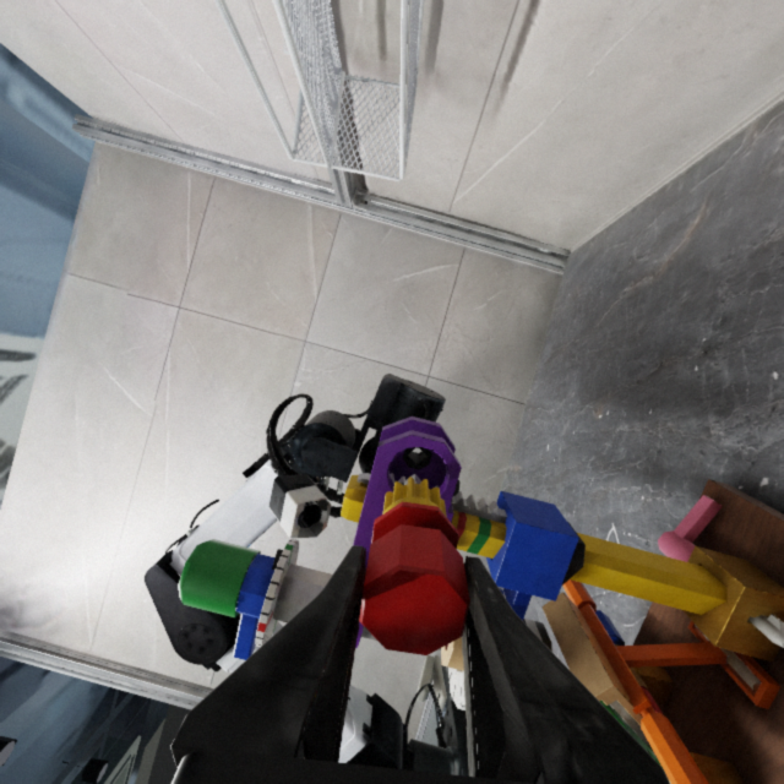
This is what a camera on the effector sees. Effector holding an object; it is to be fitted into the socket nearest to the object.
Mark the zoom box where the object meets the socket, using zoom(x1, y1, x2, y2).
zoom(340, 430, 470, 560)
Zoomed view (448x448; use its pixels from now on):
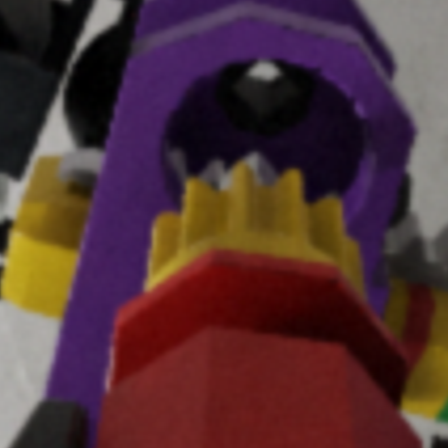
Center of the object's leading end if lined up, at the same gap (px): (266, 141)
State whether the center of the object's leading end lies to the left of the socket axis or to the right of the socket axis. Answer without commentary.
Left
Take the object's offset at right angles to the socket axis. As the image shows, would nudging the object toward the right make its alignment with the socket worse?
No
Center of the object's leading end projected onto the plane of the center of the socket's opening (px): (253, 115)
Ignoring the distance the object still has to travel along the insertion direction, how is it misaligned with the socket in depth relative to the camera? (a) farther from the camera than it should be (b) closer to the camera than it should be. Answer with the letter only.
a
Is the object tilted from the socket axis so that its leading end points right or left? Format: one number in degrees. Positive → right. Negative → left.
0.4
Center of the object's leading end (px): (254, 169)
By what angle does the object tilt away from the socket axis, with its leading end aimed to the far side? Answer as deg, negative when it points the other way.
-5.8
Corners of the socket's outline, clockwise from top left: (230, 89), (265, 56), (299, 90), (264, 122)
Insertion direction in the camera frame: [0.05, -0.18, 0.98]
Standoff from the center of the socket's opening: 22.0 mm
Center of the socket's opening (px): (264, 89)
